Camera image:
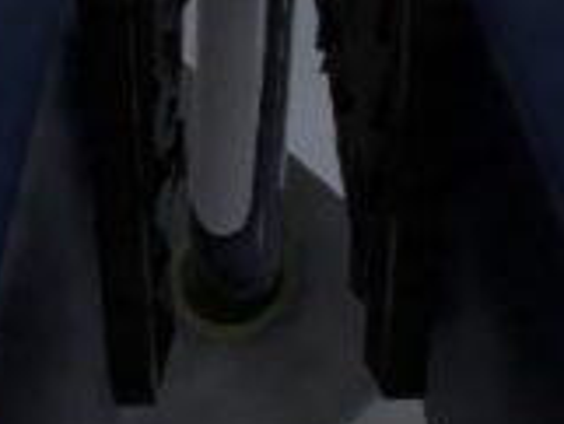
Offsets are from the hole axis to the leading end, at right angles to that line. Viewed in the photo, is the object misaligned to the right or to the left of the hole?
Right
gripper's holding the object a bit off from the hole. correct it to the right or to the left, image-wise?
to the left
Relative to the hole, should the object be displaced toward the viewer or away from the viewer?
Away from the viewer
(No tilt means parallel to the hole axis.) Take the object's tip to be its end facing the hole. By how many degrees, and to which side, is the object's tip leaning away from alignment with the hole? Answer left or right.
15 degrees, left
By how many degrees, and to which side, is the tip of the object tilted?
15° to the left
